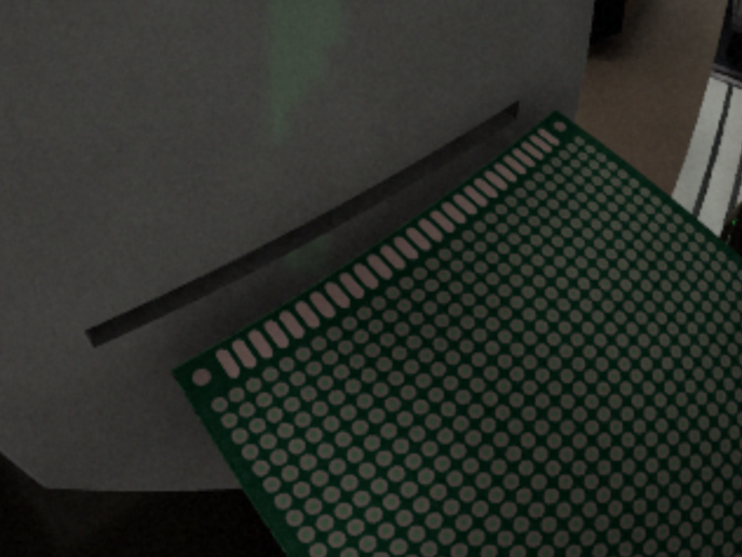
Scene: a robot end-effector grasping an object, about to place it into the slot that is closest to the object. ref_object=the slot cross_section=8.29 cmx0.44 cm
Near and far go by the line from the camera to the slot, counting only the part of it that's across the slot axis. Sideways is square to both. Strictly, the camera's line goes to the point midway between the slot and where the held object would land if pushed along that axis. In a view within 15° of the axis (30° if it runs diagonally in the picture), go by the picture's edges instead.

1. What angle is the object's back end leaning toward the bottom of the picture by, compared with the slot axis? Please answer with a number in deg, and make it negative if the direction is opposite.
1
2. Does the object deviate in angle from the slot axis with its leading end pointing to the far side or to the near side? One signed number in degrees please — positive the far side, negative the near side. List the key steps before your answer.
If it were straight, the object would be seen about 59° from end-on
It's seen about 67° from end-on
Its back end leans 67 - 59 = 8° to the far side, so its leading end points to the near side
Final answer: -8
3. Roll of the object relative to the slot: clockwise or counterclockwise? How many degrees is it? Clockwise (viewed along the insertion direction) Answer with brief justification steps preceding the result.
Across its leading end, its midline runs from [171, 370] to [553, 112]
Matched to the slot, that would run from [169, 368] to [552, 116]
So it's rolled about 1° counterclockwise
Final answer: 1 degree counterclockwise
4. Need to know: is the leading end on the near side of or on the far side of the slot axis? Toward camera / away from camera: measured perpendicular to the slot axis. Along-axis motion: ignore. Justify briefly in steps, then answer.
Leading end at [402, 227], slot at [340, 215]
Gap along the axis ≈ 6.7 mm
Pushed straight in, it lands at [376, 202]
Its miss has a component of 17.6 px to the far side
Scale that way ≈ 3.64 px/mm
Offset = 17.6 / 3.64 = 4.8 mm
Final answer: far side
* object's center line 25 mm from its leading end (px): [517, 341]
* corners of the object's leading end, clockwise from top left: [170, 368], [554, 108], [552, 115], [172, 373]
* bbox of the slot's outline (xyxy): [83, 99, 519, 347]
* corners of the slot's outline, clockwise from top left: [83, 331], [519, 99], [517, 119], [94, 347]
